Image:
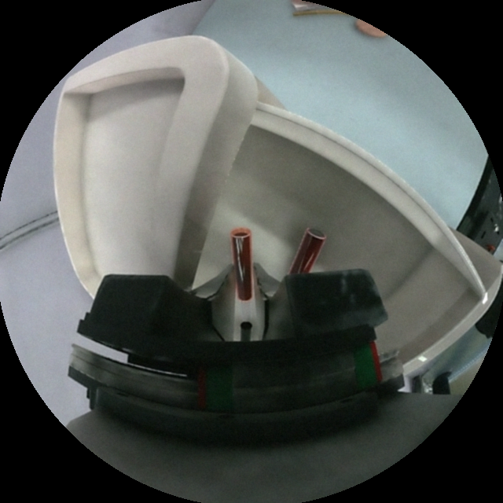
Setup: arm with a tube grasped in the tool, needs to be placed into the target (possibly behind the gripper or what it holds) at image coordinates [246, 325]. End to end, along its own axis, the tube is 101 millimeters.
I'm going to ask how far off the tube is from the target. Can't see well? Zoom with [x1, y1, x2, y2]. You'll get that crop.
[200, 270, 300, 370]
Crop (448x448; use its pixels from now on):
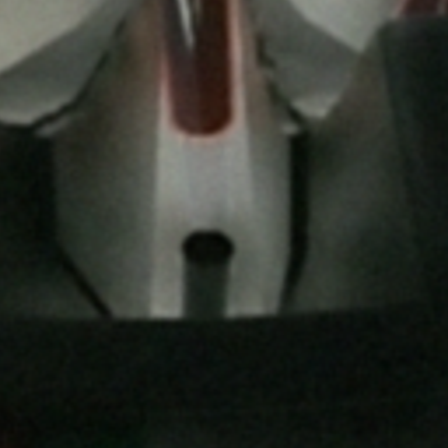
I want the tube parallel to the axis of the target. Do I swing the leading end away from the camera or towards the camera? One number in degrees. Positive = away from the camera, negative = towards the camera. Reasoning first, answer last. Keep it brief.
If it were straight, the tube would be seen about 42° from end-on
It's seen about 35° from end-on
Its tail end leans 42 - 35 = 7° towards the camera, so its leading end points away from the camera
So: -7
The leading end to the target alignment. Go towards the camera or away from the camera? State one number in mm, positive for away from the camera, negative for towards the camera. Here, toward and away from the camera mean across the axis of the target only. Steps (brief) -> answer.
Leading end at [210, 214], target at [207, 247]
Gap along the axis ≈ 15.5 mm
Pushed straight in, it lands at [208, 255]
Its miss has a component of 7.4 px towards the camera
Scale that way ≈ 3.02 px/mm
Offset = 7.4 / 3.02 = 2.5 mm
So: 2.5
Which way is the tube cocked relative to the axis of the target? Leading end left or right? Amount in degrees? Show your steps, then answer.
Leading end at [210, 214]
50 mm back along its center line: [198, 65]
If it were straight, that would be at [218, 43]
The difference has a component of 18.3 px left
At about 5.13 px/mm, that's 18.3 / 5.13 = 3.6 mm
Its tail end leans asin(3.6 / 50) = 4° that way, so its leading end points right
So: right, 4 degrees
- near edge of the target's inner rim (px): [206, 265]
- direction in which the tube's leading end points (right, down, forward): [0.02, 0.83, 0.56]
